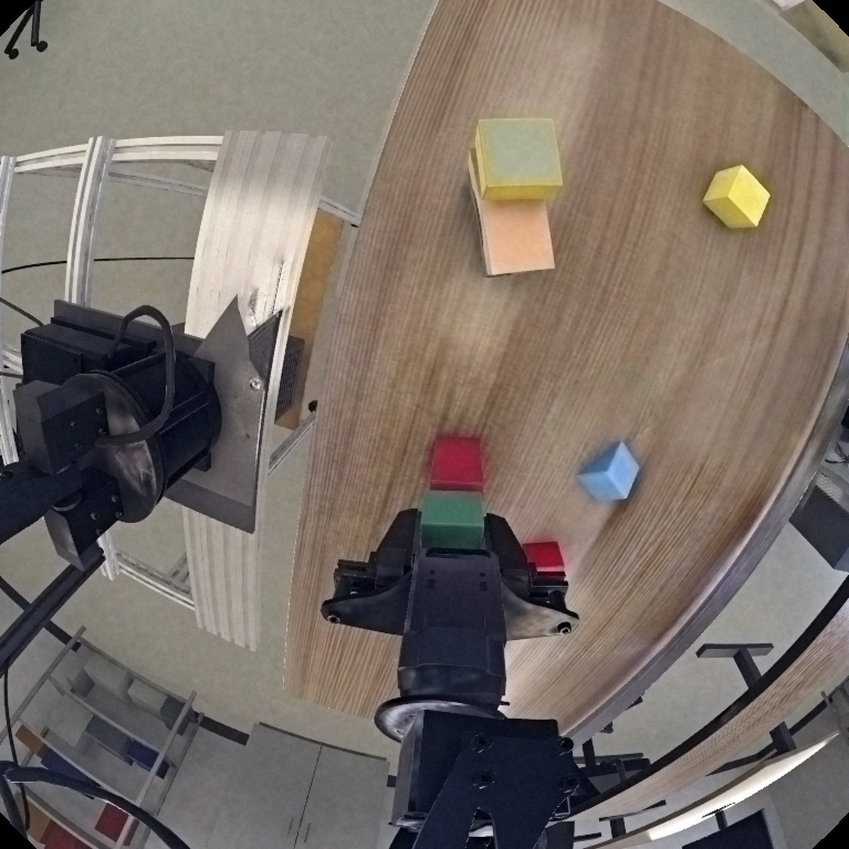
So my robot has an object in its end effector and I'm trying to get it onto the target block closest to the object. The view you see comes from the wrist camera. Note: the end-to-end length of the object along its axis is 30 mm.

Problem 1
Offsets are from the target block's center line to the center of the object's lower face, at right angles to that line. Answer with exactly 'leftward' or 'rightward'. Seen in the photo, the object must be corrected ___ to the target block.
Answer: rightward

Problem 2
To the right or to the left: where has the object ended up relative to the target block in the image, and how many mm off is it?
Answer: To the left, 1.9 mm

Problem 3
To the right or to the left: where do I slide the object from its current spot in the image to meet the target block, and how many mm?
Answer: To the right, 1.9 mm

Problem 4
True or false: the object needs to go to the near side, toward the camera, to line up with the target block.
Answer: True

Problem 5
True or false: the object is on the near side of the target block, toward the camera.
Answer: False

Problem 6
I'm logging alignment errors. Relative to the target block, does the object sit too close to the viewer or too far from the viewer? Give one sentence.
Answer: It sits too far from the viewer.
